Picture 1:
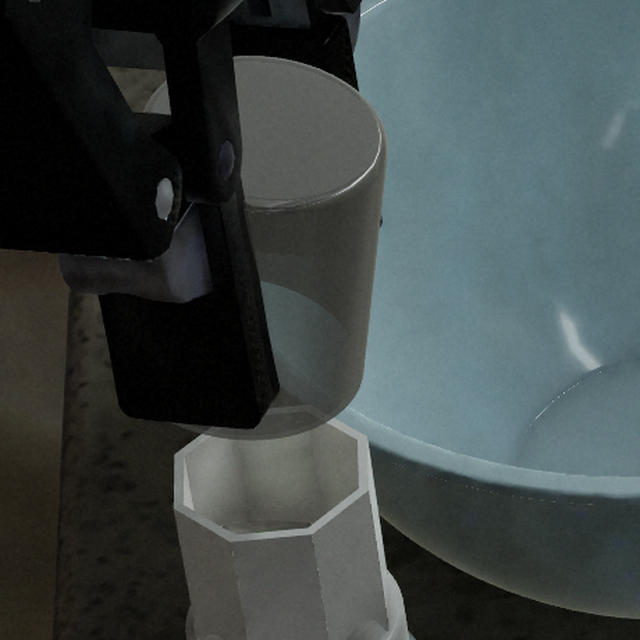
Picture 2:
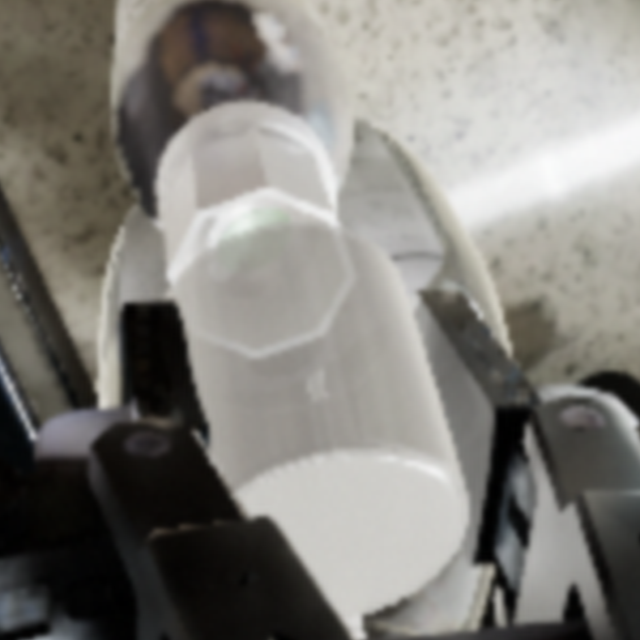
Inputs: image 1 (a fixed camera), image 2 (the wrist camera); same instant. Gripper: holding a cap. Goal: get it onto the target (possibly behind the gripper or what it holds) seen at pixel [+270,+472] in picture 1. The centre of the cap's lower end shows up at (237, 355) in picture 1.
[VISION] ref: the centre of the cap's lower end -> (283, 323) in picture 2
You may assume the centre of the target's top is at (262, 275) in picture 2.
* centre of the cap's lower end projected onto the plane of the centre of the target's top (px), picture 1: (256, 464)
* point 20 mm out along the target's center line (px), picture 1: (252, 366)
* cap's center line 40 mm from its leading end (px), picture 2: (333, 539)

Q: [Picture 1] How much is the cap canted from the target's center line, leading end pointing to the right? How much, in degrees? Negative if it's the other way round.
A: -12

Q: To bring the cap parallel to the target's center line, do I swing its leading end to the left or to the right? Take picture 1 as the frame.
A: right
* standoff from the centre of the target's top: 20.8 mm

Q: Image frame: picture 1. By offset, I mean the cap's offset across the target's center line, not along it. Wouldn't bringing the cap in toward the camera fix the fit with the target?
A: Yes

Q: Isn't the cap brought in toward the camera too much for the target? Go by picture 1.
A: No
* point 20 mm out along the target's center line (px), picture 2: (274, 336)
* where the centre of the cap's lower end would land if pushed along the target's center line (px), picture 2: (269, 260)
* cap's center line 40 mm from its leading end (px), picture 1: (265, 132)

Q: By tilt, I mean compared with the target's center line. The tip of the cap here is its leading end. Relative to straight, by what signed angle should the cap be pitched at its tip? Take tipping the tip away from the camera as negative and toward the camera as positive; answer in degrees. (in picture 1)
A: +2°
